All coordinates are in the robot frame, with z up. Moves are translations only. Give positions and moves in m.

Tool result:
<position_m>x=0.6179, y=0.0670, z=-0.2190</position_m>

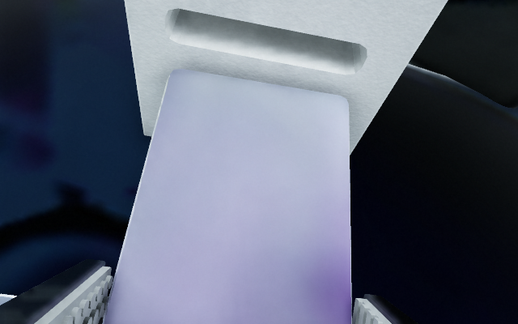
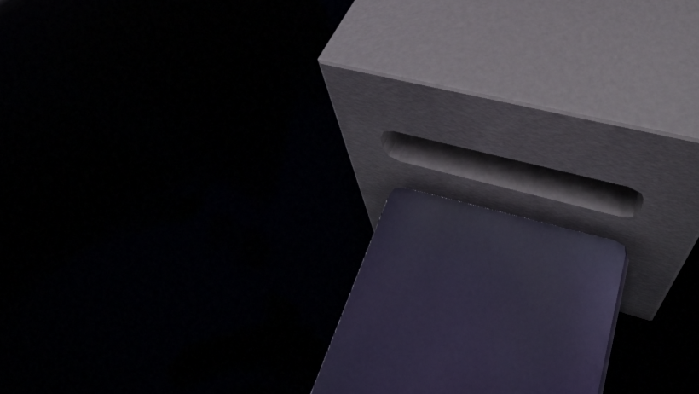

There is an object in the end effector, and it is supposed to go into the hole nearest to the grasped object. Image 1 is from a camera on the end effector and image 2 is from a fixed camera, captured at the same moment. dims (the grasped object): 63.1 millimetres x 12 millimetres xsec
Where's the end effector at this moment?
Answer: x=0.6179, y=0.0670, z=-0.2190
